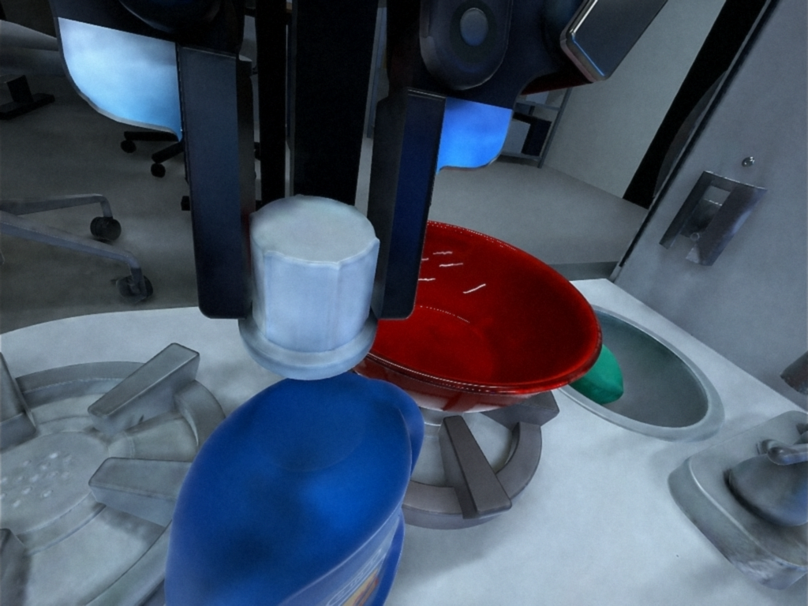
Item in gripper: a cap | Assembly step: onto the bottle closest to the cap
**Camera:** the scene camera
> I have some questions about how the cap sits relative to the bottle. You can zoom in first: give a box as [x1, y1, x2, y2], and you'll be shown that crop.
[60, 116, 550, 606]
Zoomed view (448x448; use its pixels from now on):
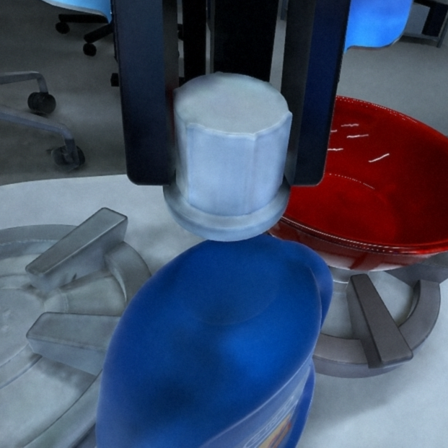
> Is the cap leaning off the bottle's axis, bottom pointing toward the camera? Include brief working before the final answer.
If it were straight, the cap would be seen about 51° from end-on
It's seen about 41° from end-on
Its back end leans 51 - 41 = 10° toward the camera, so its bottom points away from the camera
=> no
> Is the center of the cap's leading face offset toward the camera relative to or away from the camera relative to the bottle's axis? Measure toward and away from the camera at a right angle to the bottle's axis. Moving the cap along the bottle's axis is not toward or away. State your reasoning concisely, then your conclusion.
Bottom at (229, 192), bottle at (231, 276)
Gap along the axis ≈ 17.8 mm
Pushed straight on, it lands at (226, 247)
Its miss has a component of 28.5 px away from the camera
Scale that way ≈ 3.32 px/mm
Offset = 28.5 / 3.32 = 8.6 mm
=> away
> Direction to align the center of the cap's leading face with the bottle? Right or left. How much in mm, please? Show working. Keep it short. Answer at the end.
Bottom at (229, 192), bottle at (231, 276)
Gap along the axis ≈ 17.8 mm
Pushed straight on, it lands at (226, 247)
Its miss has a component of 6.8 px left
Scale that way ≈ 4.3 px/mm
Offset = 6.8 / 4.3 = 1.6 mm
=> right, 1.6 mm
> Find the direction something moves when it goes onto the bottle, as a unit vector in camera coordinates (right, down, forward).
[-0.19, 0.82, 0.55]
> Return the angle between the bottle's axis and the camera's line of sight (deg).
38°
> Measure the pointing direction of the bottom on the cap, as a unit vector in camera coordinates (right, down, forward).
[-0.21, 0.70, 0.68]
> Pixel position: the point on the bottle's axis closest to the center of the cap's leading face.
(235, 219)
